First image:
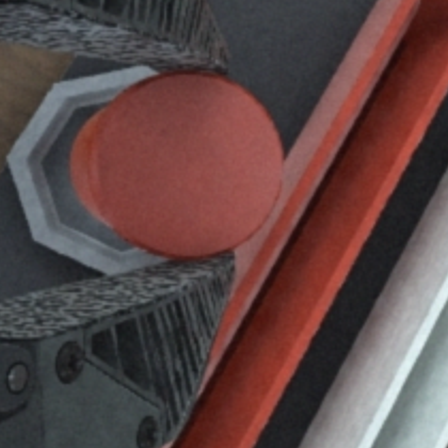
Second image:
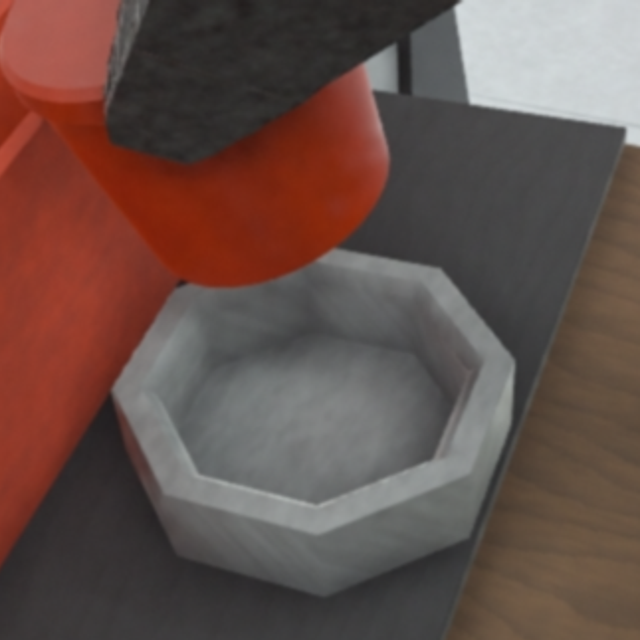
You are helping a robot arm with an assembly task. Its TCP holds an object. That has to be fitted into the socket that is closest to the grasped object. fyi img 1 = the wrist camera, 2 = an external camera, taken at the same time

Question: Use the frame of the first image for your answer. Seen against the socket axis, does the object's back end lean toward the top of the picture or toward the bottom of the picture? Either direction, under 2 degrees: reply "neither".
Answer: neither

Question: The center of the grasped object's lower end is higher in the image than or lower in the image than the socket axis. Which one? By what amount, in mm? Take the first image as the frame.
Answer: 0 mm

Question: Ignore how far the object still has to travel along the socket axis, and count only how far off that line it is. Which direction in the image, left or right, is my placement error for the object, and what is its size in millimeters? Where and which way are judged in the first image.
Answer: Right, 3 mm

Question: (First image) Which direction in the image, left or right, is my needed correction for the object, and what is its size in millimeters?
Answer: Left, 3 mm
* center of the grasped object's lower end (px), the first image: (144, 166)
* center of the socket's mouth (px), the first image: (131, 170)
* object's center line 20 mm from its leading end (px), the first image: (172, 165)
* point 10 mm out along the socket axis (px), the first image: (130, 169)
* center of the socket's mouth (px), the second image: (310, 374)
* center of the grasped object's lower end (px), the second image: (268, 195)
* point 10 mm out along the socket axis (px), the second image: (305, 324)
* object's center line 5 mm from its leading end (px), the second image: (254, 166)
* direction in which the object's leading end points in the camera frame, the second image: [0.38, 0.62, 0.68]
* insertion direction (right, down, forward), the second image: [0.10, 0.68, 0.73]
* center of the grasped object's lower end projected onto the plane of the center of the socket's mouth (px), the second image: (289, 379)
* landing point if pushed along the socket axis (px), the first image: (143, 169)
